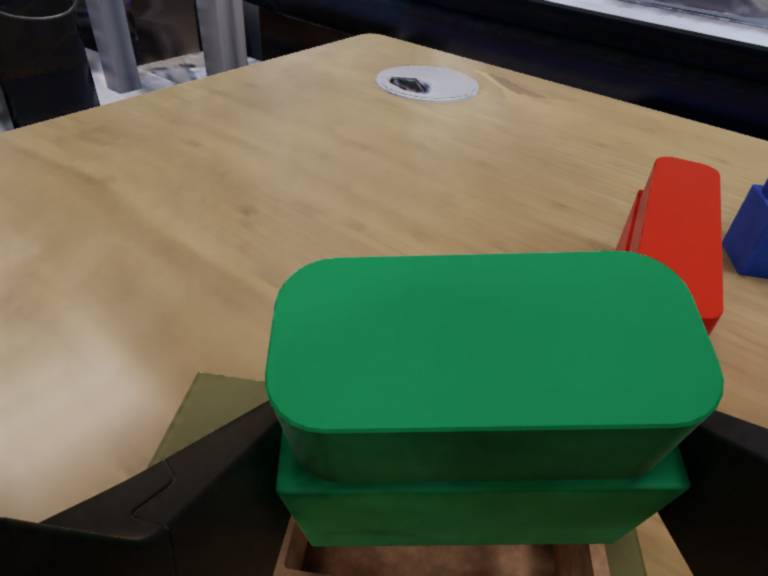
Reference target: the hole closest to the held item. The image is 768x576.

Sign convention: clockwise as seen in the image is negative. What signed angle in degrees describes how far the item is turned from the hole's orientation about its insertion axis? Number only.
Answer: 7.7
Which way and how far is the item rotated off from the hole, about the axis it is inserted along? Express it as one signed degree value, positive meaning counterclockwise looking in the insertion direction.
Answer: +7.7°
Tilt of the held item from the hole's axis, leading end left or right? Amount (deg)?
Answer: right, 0.7°
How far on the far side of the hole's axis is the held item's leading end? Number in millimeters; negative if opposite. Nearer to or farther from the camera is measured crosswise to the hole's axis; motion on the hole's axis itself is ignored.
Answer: 1.8
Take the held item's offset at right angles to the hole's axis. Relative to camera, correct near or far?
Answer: Near
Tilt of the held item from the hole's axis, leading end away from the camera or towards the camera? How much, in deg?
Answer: away, 16.0°
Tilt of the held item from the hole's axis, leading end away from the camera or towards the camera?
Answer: away
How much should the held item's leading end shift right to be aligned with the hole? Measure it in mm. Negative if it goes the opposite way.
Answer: -0.5
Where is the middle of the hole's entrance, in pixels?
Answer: [442, 513]
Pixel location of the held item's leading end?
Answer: [456, 469]
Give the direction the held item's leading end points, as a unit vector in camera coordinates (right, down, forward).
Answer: [0.04, 0.59, 0.81]
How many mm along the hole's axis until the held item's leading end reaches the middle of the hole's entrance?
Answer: 16.2 mm
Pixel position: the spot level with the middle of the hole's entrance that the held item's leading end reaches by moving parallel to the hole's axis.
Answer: [446, 507]
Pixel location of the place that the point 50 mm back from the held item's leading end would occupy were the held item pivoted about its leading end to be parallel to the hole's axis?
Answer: [499, 296]
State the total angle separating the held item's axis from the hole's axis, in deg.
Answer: 16.1°
